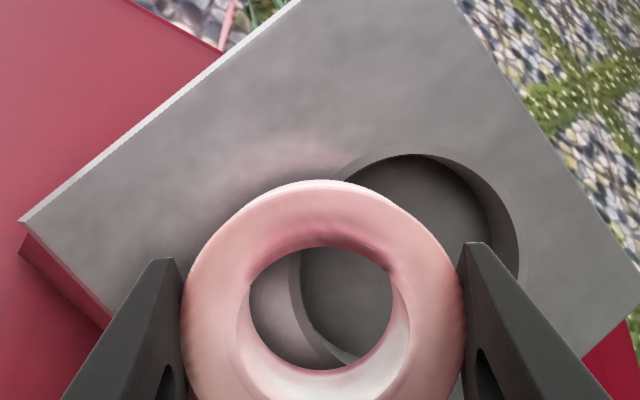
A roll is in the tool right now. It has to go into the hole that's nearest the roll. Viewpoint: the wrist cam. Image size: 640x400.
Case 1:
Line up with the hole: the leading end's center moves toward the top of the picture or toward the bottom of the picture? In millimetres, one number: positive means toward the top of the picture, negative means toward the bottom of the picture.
3.5

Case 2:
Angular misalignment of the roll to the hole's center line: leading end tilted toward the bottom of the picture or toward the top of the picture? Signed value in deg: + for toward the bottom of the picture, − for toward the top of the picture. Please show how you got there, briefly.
Leading end at [321, 300]
10 mm back along its center line: [322, 316]
If it were straight, that would be at [333, 317]
The difference has a component of 0.9 px toward the top of the picture
At about 5.85 px/mm, that's 0.9 / 5.85 = 0.2 mm
Its rear end leans asin(0.2 / 10) = 1° that way, so its leading end points toward the bottom of the picture
Answer: 1

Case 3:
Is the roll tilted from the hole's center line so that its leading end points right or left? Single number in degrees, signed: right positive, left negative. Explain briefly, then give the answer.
Leading end at [321, 300]
10 mm back along its center line: [322, 316]
If it were straight, that would be at [333, 317]
The difference has a component of 11.0 px left
At about 5.89 px/mm, that's 11.0 / 5.89 = 1.9 mm
Its rear end leans asin(1.9 / 10) = 11° that way, so its leading end points right
Answer: 11
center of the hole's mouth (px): [413, 269]
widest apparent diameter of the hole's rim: 231 px
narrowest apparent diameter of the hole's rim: 214 px
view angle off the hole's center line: 24°
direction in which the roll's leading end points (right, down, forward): [-0.01, -0.09, 1.00]
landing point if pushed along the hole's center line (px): [315, 292]
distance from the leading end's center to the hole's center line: 20.3 mm
